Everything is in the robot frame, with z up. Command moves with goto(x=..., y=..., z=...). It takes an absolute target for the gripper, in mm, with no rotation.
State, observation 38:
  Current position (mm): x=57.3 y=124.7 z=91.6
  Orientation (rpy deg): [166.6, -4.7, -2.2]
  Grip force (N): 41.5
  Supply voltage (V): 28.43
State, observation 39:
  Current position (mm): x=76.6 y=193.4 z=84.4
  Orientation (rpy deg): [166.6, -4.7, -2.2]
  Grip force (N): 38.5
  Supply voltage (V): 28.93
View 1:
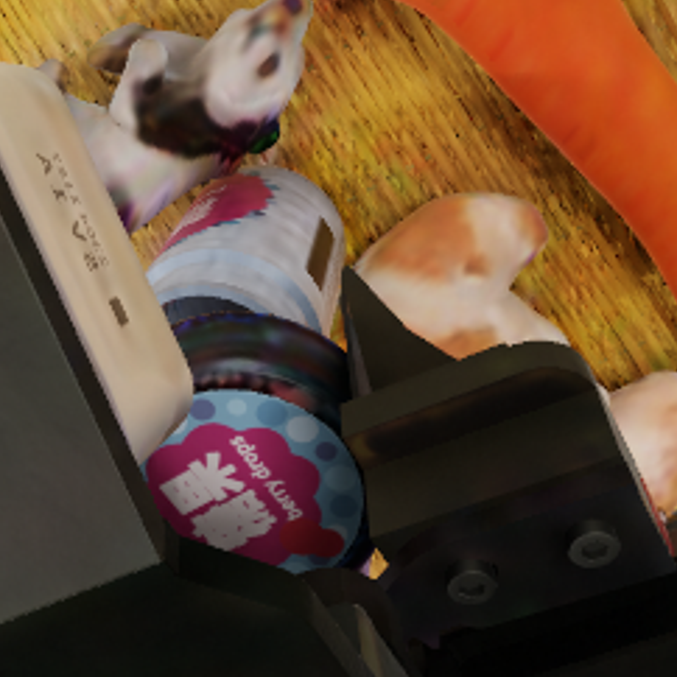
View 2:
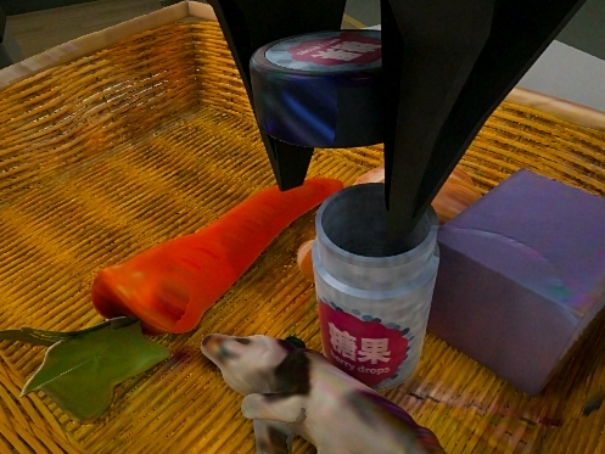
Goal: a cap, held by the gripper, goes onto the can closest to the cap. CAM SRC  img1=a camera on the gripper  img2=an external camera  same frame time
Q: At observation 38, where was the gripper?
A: x=57.3 y=124.7 z=91.6
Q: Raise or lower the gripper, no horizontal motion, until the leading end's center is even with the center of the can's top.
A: goto(x=76.6, y=193.4, z=52.1)
